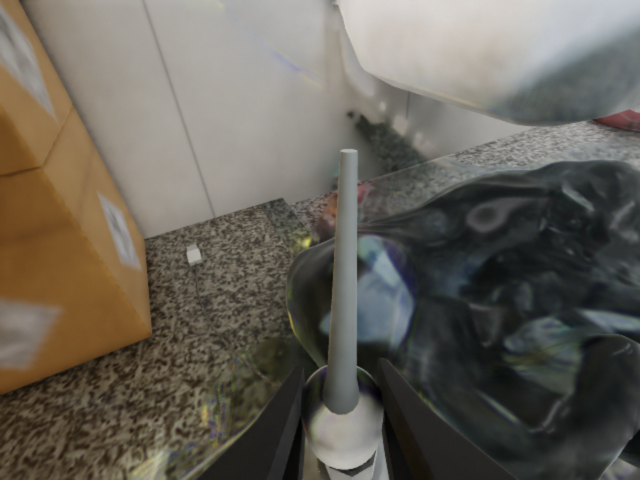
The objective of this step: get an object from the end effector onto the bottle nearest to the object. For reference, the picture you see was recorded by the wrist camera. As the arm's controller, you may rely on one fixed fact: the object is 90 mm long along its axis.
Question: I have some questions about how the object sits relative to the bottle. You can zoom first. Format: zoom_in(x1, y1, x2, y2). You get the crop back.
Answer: zoom_in(220, 220, 480, 480)
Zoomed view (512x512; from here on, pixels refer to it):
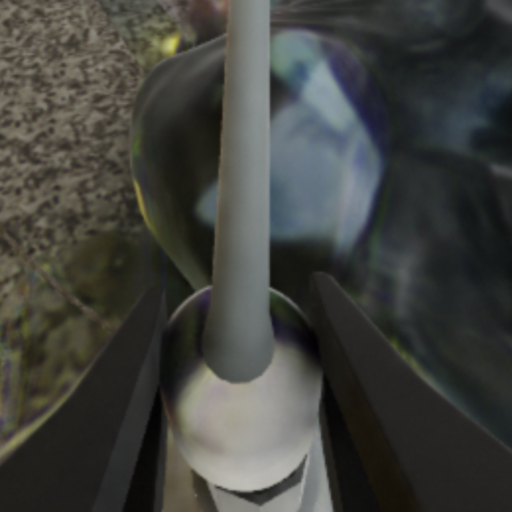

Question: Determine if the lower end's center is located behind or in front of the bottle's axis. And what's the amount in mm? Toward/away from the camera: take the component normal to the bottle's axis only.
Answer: 3 mm behind

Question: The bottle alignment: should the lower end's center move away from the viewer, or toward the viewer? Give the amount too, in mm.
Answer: 3 mm toward

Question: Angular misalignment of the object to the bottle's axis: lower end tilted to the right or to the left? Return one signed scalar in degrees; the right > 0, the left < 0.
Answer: 0

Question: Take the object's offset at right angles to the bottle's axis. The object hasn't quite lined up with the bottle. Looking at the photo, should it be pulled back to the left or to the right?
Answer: It should be pulled back to the right.

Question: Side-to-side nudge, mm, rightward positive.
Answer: 2 mm

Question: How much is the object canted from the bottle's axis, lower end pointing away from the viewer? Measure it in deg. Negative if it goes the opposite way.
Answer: 3

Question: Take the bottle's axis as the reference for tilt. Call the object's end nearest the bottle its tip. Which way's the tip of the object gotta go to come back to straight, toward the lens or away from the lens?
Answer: Toward

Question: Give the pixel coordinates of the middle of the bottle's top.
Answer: x=253, y=437

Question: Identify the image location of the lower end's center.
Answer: x=242, y=403

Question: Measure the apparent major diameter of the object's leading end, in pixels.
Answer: 163

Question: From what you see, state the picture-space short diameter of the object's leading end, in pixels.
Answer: 148

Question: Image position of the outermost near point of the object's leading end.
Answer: x=245, y=491

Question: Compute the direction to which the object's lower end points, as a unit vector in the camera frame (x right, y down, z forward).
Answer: [0.07, 0.74, 0.66]

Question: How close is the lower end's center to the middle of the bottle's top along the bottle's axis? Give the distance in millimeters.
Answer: 8 mm

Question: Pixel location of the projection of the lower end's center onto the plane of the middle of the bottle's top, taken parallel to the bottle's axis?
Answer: x=243, y=421

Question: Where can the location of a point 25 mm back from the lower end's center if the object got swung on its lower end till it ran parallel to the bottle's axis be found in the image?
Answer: x=237, y=330
